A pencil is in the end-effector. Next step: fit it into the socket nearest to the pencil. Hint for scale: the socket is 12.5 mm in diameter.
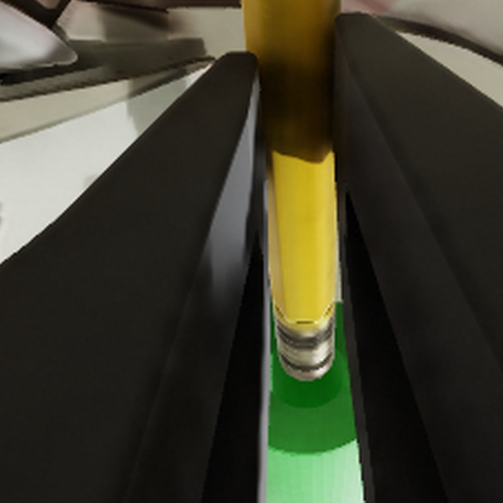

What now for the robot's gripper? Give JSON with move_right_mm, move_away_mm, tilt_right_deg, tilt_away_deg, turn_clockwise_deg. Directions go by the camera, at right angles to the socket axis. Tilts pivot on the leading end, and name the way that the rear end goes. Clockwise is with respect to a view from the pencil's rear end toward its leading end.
{"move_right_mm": -0.1, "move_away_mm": 1.5, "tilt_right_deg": 0, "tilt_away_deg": 0, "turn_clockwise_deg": 0}

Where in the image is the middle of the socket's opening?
[306, 371]

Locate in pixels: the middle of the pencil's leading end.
[306, 358]

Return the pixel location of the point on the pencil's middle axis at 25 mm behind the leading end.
[302, 273]

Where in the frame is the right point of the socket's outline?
[346, 370]

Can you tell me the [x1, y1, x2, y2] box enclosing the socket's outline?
[266, 336, 346, 408]

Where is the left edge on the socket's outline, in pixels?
[265, 372]

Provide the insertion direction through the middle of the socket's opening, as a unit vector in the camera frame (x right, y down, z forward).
[-0.01, 0.71, 0.71]

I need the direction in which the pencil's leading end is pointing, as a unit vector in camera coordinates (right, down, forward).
[0.00, 0.71, 0.70]

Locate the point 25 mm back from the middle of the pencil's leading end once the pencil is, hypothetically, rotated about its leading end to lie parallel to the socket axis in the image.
[303, 274]

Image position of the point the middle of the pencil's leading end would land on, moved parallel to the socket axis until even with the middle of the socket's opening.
[307, 380]

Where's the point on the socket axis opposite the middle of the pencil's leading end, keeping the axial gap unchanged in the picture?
[305, 349]
